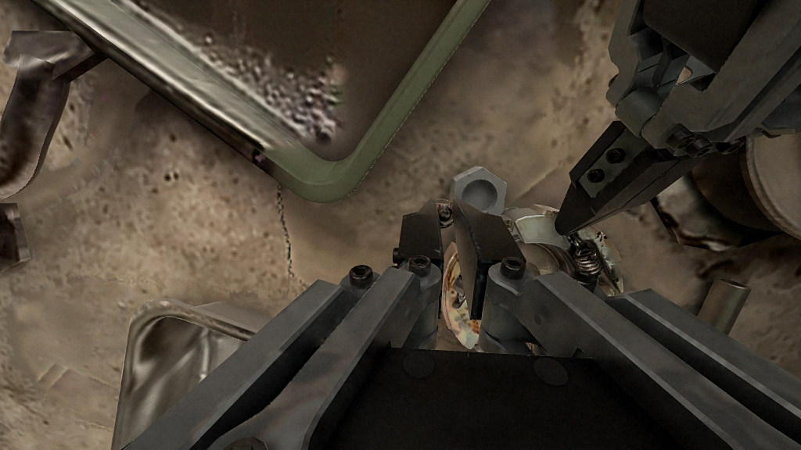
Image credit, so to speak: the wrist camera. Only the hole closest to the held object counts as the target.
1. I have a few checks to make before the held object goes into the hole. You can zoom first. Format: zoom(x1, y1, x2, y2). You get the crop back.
zoom(340, 110, 550, 320)
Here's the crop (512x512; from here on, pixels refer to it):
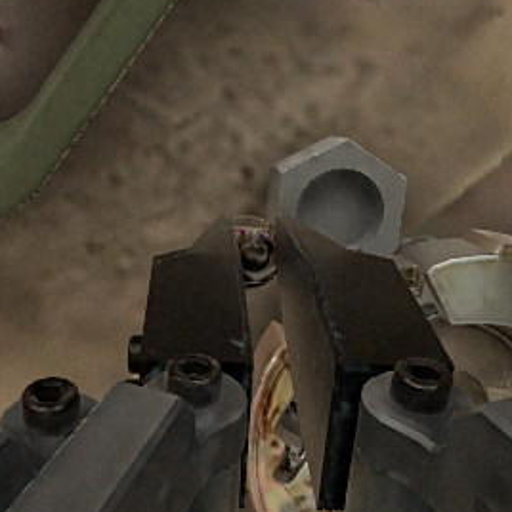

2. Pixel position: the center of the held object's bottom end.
[246, 252]

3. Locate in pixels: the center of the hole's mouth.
[340, 211]

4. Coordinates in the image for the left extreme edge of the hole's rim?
[296, 211]

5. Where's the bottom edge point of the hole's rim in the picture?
[337, 253]

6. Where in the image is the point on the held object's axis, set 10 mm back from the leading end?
[254, 256]

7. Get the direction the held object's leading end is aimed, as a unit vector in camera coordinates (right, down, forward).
[-0.02, -0.12, 0.99]

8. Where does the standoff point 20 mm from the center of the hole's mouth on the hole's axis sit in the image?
[361, 225]

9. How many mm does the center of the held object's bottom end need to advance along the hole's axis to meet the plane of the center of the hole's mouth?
Can't tell exactly when looking along the axis: probably 8 to 25 mm. A look from the side would help.

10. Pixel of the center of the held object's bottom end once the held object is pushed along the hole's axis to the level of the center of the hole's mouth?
[239, 236]

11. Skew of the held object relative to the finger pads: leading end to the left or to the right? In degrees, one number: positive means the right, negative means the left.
-5

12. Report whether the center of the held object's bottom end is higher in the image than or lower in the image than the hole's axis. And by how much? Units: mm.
5.6 mm lower

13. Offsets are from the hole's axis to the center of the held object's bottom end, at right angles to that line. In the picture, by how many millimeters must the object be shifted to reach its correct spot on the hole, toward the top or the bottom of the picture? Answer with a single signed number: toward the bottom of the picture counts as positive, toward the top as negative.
-5.6 mm

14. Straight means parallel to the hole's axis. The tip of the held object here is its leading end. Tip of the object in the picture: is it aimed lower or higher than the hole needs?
lower

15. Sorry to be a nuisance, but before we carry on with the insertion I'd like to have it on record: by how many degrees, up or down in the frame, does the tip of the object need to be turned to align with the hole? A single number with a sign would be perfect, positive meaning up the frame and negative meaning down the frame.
+7°
